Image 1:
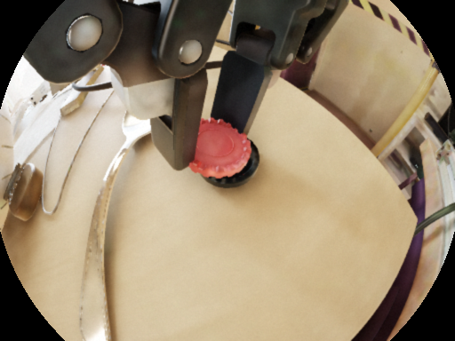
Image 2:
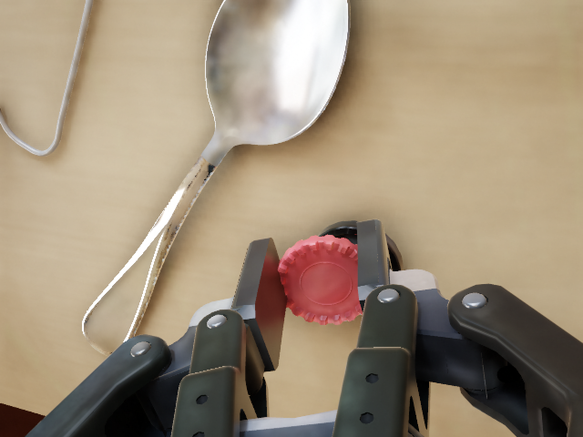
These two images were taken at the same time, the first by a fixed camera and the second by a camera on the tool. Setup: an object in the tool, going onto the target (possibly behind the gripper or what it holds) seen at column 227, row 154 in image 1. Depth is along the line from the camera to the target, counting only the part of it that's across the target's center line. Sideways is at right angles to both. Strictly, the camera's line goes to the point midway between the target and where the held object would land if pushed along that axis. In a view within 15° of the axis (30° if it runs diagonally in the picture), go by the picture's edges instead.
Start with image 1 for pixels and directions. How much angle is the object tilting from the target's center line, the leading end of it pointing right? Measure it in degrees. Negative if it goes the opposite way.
-12.9
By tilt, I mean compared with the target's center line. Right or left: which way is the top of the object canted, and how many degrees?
Right, 12.9 degrees
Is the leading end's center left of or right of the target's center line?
Left
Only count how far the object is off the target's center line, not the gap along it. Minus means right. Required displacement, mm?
-6 mm
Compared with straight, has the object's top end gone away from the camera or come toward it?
Away
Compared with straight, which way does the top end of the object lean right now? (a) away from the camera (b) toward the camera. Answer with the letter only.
a
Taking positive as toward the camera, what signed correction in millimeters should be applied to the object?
-2 mm
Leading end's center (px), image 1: (213, 148)
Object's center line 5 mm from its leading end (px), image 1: (215, 140)
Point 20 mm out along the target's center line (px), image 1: (227, 123)
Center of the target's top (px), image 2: (352, 270)
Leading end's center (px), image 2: (326, 276)
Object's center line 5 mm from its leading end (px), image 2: (325, 285)
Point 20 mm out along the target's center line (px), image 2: (336, 304)
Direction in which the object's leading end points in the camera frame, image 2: [0.11, -0.48, 0.87]
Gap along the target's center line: 8 mm
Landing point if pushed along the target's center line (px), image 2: (332, 265)
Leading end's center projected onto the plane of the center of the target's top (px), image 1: (214, 158)
